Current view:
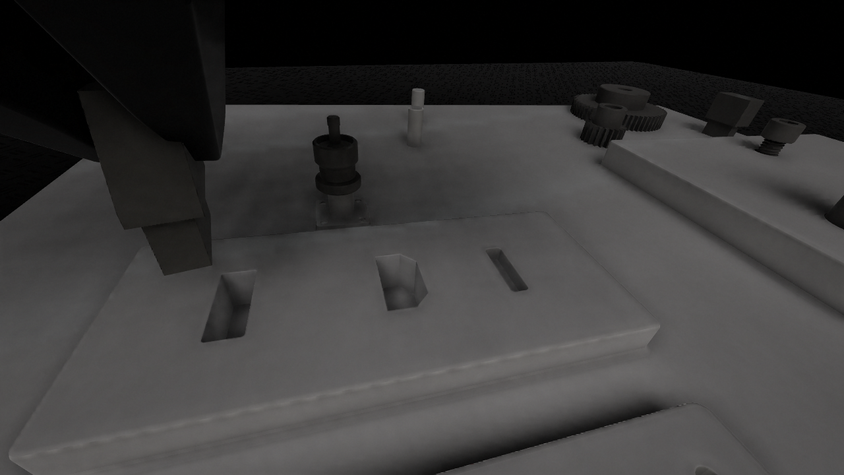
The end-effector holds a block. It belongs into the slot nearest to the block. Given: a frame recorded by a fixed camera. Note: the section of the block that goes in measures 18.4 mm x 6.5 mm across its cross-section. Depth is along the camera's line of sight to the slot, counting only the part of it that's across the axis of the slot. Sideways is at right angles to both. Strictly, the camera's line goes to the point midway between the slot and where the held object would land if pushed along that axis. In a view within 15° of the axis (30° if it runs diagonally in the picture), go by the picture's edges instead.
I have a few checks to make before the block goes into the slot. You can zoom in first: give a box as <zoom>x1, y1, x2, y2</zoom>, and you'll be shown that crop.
<zoom>0, 40, 410, 450</zoom>
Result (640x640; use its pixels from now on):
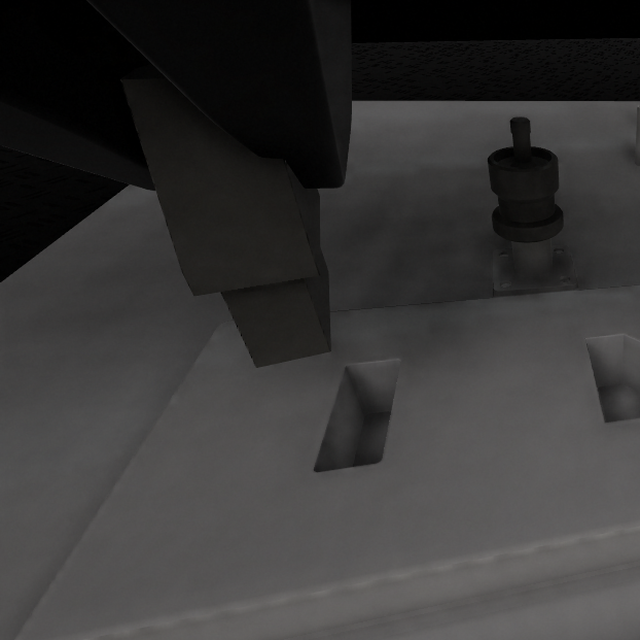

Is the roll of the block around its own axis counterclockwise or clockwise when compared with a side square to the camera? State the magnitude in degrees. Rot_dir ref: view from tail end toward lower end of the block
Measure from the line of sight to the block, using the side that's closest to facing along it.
10° clockwise

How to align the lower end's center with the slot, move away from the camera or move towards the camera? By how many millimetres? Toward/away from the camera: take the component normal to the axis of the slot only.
0.2 mm away

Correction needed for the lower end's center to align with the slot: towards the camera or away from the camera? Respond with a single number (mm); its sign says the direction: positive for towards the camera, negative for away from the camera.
-0.2

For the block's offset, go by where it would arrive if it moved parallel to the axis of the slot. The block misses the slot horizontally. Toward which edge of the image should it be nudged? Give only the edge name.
right

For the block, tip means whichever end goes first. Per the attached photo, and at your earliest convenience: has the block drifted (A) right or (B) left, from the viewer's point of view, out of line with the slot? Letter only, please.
B

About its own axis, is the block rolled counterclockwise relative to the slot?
yes

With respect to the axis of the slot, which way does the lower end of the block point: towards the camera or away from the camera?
towards

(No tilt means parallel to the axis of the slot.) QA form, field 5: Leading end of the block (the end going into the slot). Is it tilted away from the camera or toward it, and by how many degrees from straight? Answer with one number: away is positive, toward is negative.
-3°
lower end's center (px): (297, 313)
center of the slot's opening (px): (361, 408)
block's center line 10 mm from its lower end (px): (266, 233)
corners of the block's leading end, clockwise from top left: (268, 281), (328, 271), (331, 351), (255, 368)
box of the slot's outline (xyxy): [312, 358, 401, 472]
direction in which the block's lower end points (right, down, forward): [-0.06, 0.84, 0.55]
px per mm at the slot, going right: 8.5
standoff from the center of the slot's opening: 17.4 mm
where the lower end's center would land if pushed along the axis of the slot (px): (340, 417)
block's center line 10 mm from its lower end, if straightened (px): (264, 235)
